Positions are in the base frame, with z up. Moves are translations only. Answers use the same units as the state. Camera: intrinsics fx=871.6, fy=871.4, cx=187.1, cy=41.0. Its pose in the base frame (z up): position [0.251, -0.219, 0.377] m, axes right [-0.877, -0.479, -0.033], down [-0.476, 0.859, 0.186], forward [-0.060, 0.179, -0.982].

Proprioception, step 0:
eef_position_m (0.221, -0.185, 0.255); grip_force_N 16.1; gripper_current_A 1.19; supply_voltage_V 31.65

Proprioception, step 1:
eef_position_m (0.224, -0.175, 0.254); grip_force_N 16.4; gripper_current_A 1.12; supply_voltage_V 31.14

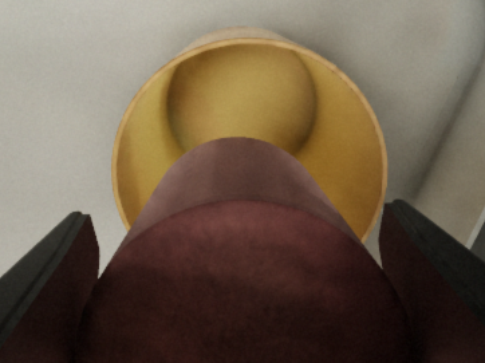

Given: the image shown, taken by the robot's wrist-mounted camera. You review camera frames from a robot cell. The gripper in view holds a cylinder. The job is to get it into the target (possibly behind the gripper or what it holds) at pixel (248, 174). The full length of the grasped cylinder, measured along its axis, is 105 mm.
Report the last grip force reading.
16.4 N
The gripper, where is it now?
(0.224, -0.175, 0.254)
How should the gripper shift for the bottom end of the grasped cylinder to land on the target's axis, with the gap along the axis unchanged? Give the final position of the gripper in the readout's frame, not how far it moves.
(0.223, -0.180, 0.254)
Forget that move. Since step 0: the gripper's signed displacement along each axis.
(0.003, 0.010, -0.001)
